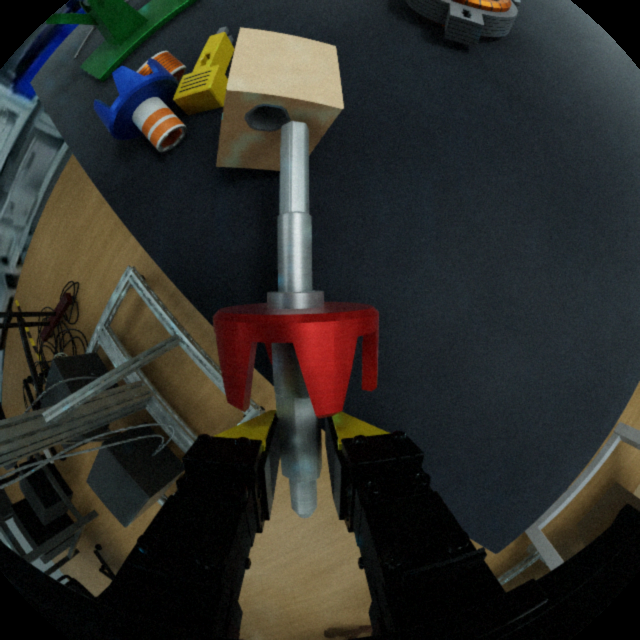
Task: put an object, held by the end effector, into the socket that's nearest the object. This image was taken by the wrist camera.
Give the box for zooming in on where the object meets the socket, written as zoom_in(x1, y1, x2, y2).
zoom_in(190, 50, 370, 230)
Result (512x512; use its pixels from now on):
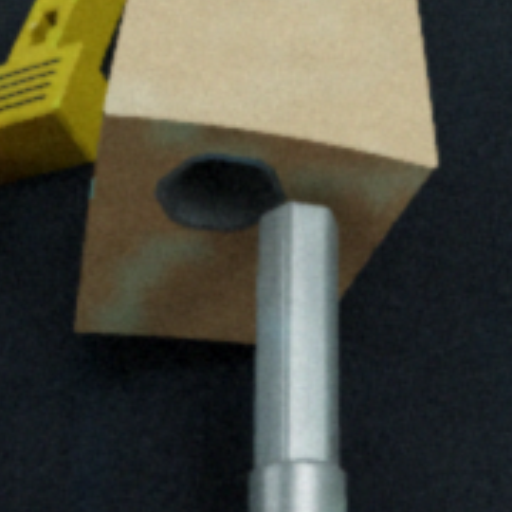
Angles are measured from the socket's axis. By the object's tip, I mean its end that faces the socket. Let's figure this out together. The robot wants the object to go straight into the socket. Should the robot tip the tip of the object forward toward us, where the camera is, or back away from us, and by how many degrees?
Back away from us, 7 degrees.
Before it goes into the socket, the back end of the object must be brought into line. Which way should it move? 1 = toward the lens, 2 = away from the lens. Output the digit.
1
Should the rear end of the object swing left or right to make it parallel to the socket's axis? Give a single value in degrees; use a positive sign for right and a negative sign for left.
1
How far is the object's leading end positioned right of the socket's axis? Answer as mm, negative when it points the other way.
10.8
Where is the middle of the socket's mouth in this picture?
[220, 194]
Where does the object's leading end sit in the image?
[298, 217]
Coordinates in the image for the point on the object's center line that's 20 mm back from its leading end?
[297, 343]
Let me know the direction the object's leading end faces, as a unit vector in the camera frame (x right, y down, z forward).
[-0.01, -0.99, -0.13]
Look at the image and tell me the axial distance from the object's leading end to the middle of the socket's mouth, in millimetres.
5.0
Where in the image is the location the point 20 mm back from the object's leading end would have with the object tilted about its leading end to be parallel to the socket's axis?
[299, 336]
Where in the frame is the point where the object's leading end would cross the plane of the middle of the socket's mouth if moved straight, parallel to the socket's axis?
[298, 192]
